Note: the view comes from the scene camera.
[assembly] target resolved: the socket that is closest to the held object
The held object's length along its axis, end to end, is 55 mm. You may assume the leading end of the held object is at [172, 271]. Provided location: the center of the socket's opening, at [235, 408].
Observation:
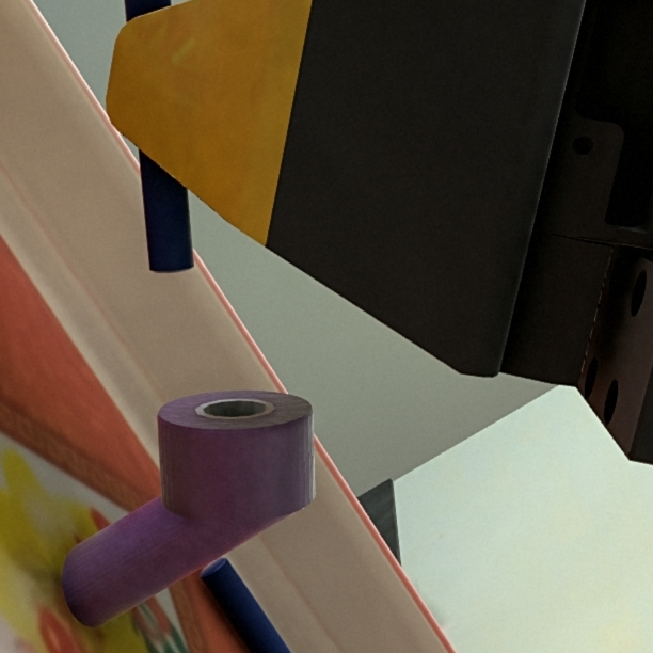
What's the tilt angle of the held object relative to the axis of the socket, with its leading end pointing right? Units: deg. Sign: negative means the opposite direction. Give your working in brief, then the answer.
Leading end at [172, 271]
30 mm back along its center line: [154, 72]
If it were straight, that would be at [162, 72]
The difference has a component of 8.9 px left
At about 6.72 px/mm, that's 8.9 / 6.72 = 1.3 mm
Its back end leans asin(1.3 / 30) = 2° that way, so its leading end points right
Answer: 2
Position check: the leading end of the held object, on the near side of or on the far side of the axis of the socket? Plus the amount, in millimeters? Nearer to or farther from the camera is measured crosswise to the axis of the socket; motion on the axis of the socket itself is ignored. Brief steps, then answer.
Leading end at [172, 271], socket at [235, 408]
Gap along the axis ≈ 20.9 mm
Pushed straight in, it lands at [178, 401]
Its miss has a component of 9.3 px to the far side
Scale that way ≈ 1.59 px/mm
Offset = 9.3 / 1.59 = 5.8 mm
Answer: Far side, 5.8 mm
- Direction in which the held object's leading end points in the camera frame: [0.07, 0.98, 0.20]
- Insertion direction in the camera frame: [0.02, 0.97, 0.23]
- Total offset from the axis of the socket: 10.6 mm
